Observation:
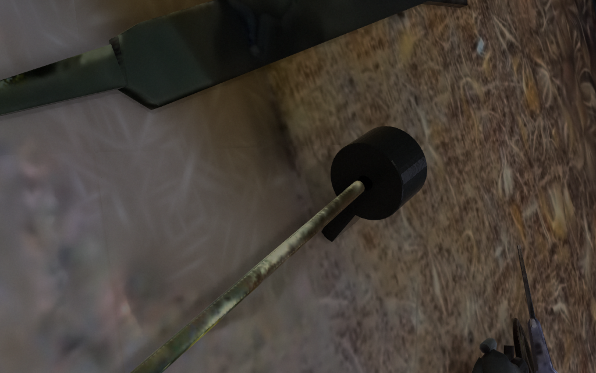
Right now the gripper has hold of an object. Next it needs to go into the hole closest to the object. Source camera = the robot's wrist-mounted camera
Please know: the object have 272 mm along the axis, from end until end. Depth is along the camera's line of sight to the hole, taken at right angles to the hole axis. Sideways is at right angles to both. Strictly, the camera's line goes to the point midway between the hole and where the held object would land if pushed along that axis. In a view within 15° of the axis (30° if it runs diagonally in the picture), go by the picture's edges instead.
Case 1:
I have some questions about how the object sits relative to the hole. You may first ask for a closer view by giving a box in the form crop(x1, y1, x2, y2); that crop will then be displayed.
crop(310, 140, 410, 240)
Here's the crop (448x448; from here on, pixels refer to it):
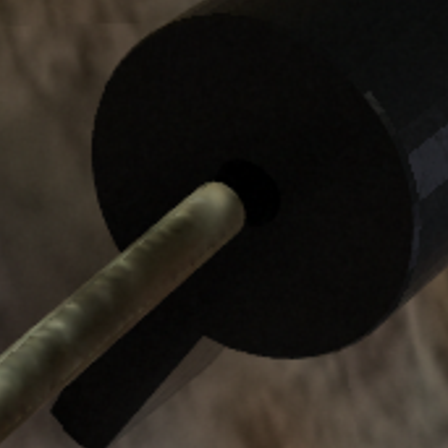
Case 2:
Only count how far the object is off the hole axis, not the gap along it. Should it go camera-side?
Yes.
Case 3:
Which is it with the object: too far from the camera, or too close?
Too far from the camera, 2 mm.
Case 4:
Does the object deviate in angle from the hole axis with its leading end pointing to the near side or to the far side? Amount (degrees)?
4° to the near side
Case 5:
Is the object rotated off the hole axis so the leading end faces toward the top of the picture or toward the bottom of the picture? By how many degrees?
0°
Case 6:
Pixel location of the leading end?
(220,209)
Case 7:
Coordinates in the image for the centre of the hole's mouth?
(247,192)
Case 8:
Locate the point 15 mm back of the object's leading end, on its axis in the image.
(112,290)
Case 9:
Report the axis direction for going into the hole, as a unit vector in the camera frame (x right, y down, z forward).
[0.57, -0.37, 0.74]
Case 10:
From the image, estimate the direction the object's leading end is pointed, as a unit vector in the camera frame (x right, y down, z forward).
[0.60, -0.40, 0.69]
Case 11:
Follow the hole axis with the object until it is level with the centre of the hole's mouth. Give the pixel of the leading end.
(232,200)
